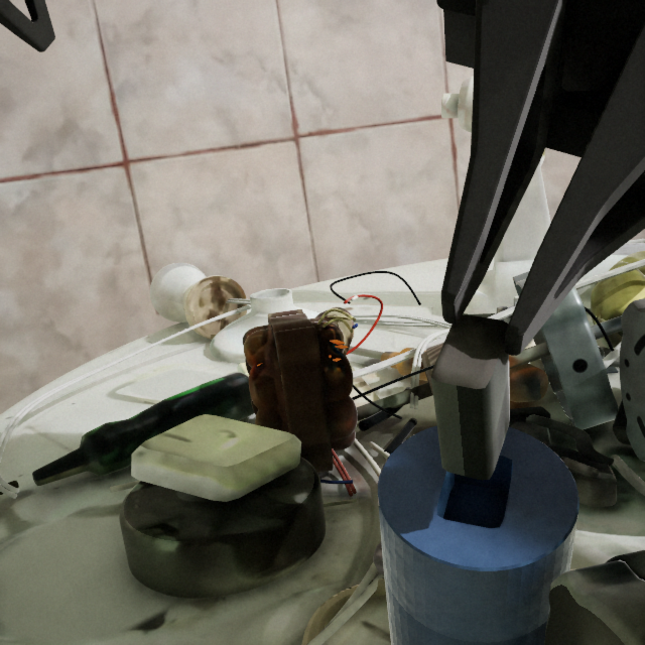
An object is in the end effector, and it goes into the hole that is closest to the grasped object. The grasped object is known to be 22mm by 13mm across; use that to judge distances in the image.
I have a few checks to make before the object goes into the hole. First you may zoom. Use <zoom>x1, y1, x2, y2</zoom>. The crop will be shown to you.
<zoom>260, 200, 640, 580</zoom>
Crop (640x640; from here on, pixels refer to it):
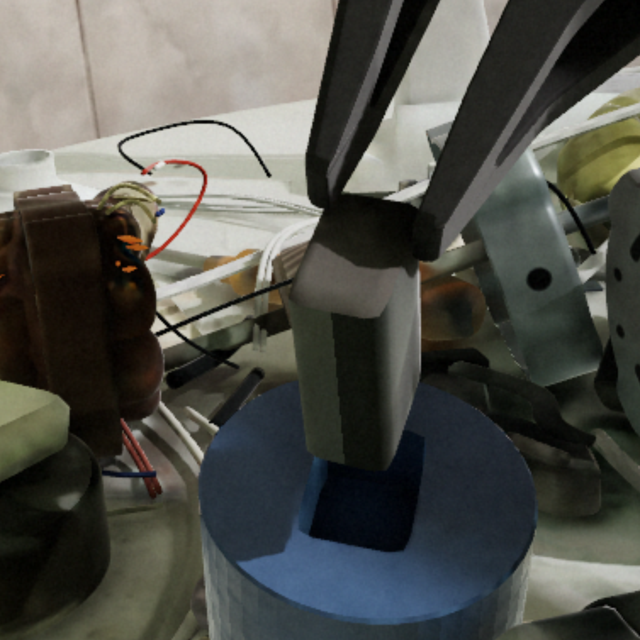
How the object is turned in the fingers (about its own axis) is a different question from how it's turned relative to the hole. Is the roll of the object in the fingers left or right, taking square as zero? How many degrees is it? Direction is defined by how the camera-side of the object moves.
5 degrees right
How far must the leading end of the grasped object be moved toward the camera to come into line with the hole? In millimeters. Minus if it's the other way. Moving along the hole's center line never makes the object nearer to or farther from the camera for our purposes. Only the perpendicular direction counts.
-0.3
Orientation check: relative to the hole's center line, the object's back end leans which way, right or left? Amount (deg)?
3 degrees left
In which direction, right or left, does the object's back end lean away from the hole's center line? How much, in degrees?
3 degrees left
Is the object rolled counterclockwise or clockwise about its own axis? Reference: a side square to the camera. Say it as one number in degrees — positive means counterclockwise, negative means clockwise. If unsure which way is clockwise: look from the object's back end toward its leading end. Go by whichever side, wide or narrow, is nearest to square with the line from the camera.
-18
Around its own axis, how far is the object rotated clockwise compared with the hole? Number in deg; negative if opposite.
+6
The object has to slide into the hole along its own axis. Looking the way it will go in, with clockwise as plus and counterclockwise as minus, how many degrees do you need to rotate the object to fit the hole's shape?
-6°
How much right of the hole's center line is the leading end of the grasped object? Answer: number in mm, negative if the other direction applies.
-0.1
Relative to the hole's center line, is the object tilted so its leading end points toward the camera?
No
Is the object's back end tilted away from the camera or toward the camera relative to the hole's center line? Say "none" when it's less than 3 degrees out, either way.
Toward
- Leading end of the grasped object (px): (365, 411)
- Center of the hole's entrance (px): (363, 482)
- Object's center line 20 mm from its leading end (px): (359, 326)
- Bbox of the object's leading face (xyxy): [302, 349, 425, 480]
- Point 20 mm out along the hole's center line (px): (366, 390)
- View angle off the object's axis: 37 degrees
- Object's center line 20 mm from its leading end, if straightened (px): (368, 311)
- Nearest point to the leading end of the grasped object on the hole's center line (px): (365, 410)
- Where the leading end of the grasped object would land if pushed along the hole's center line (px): (363, 483)
